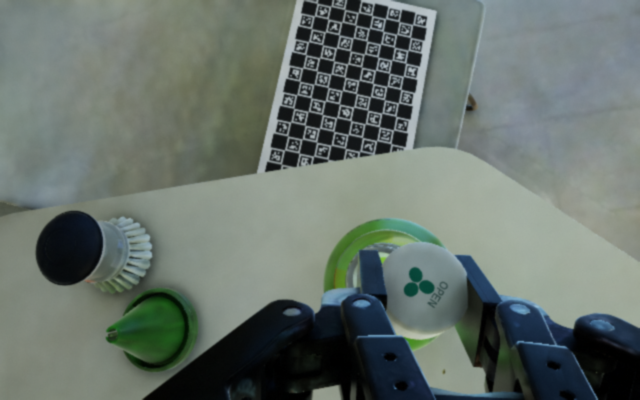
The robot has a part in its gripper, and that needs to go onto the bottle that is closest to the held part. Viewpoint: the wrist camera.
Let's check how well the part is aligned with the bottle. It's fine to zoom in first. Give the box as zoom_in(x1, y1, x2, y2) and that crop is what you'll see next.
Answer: zoom_in(230, 150, 480, 400)
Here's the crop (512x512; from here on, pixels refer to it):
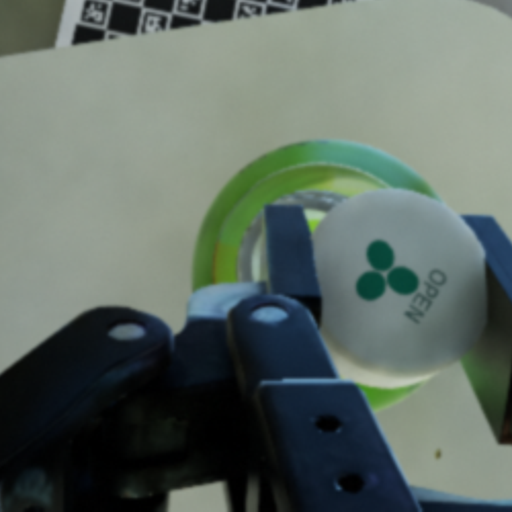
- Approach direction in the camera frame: [0.20, 0.20, 0.96]
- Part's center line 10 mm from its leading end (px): (389, 287)
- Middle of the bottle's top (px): (307, 265)
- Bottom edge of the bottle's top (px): (309, 336)
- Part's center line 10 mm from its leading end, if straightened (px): (378, 298)
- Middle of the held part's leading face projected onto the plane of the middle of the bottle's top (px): (379, 298)

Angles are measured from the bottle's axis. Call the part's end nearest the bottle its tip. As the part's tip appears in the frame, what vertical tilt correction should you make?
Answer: Tip tilted up

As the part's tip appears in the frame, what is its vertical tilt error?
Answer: Tip tilted down
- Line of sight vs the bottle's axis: 5.0 degrees
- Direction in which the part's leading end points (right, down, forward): [0.02, 0.37, 0.93]
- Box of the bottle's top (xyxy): [240, 199, 375, 334]
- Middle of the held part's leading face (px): (378, 298)

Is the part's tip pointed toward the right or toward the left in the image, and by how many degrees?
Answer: Toward the left, 10.5°

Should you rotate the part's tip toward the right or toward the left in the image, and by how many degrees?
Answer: Toward the right, 10.5°

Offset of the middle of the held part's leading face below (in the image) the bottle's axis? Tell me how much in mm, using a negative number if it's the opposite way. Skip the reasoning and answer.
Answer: 6.0

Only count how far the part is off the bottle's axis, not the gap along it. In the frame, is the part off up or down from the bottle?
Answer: down
